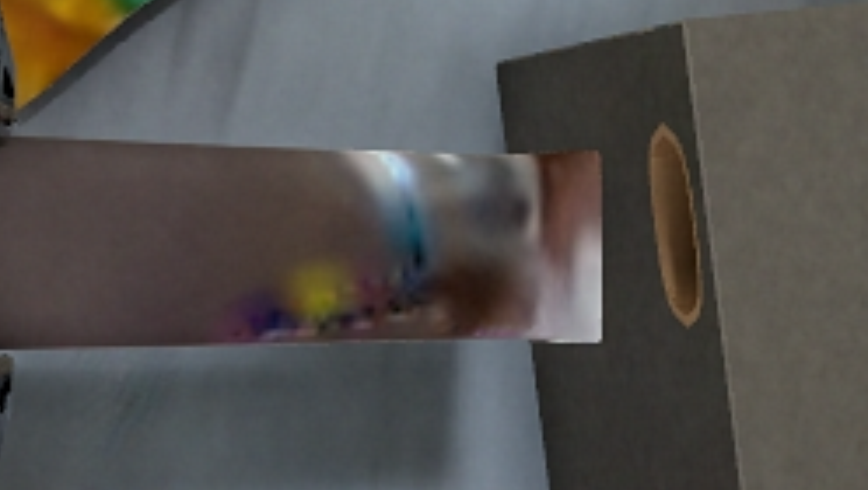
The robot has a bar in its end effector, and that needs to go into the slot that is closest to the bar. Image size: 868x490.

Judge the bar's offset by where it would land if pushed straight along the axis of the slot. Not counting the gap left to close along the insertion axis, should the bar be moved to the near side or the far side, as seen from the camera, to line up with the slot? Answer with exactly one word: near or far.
far

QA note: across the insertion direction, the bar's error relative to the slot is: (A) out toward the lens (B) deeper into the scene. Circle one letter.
A

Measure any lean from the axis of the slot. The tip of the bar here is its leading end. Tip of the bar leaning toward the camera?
No

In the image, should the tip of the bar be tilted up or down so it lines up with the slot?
up

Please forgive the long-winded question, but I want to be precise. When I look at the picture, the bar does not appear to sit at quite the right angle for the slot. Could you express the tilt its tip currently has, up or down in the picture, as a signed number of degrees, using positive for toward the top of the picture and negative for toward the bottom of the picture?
-7°

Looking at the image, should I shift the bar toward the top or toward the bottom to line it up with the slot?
Shift it toward the top of the image.

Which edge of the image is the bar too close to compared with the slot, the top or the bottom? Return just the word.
bottom
